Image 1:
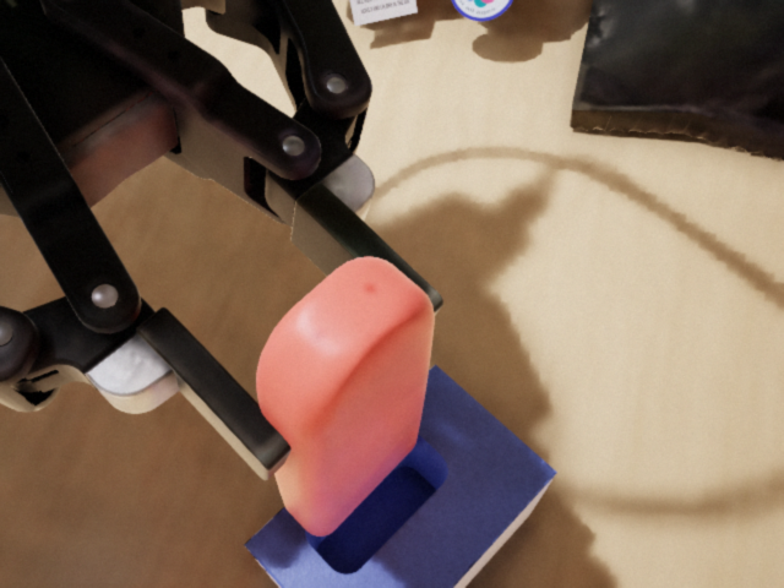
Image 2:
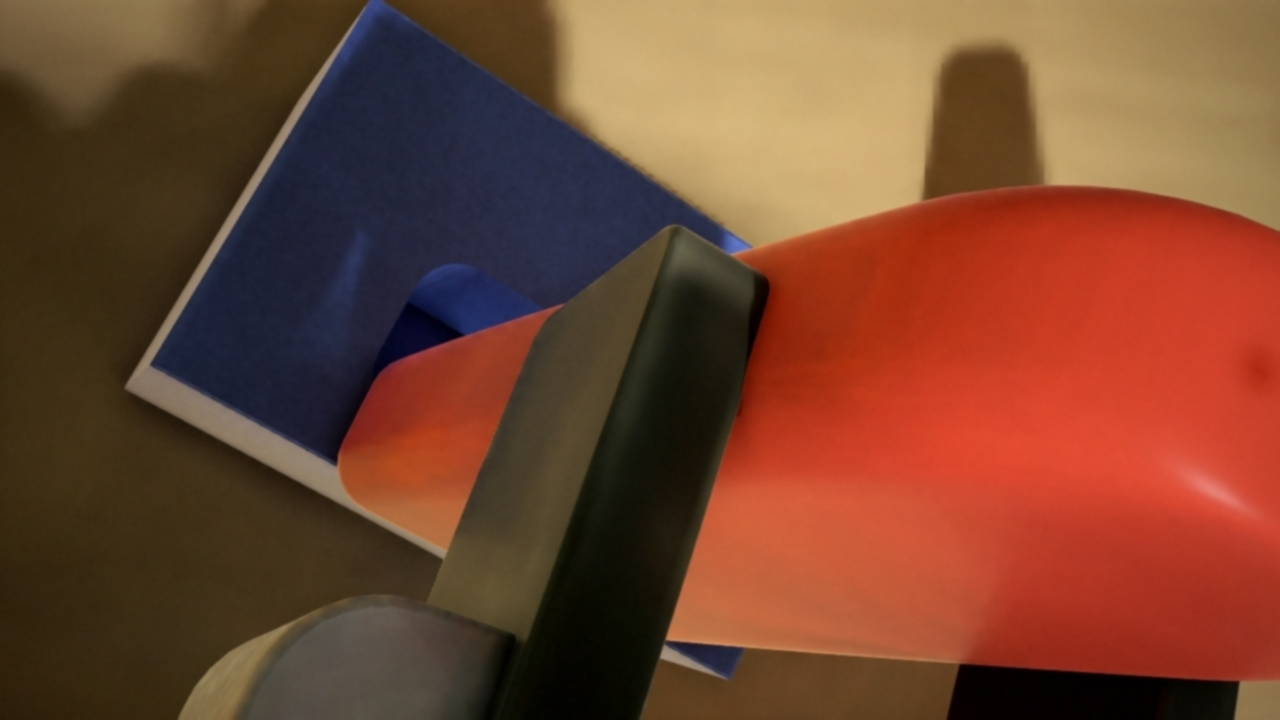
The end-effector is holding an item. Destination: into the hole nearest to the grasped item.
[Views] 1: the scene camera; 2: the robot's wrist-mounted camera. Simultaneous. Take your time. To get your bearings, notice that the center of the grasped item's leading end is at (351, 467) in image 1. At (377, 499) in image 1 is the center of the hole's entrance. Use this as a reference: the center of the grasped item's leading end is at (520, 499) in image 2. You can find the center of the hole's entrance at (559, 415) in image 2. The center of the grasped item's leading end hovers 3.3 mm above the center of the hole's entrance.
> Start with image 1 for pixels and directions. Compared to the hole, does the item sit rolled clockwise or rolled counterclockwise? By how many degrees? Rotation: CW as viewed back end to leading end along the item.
1° counterclockwise

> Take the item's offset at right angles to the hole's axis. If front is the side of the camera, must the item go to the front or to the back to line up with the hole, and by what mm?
To the front, 9 mm.

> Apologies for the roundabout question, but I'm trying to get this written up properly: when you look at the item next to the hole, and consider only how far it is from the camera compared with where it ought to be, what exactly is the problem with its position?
It's too far from the camera

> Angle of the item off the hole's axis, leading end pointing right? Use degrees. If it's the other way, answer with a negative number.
-2

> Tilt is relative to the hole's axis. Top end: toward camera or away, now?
toward

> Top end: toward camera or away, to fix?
away
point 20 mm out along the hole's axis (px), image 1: (376, 479)
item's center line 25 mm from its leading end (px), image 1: (351, 445)
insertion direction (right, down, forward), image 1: [0.00, 0.50, 0.87]
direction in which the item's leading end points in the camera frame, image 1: [-0.04, 0.44, 0.90]
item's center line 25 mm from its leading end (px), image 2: (608, 490)
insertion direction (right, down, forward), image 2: [-0.39, 0.07, 0.92]
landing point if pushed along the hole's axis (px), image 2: (511, 498)
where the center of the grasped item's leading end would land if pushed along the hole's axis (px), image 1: (352, 470)
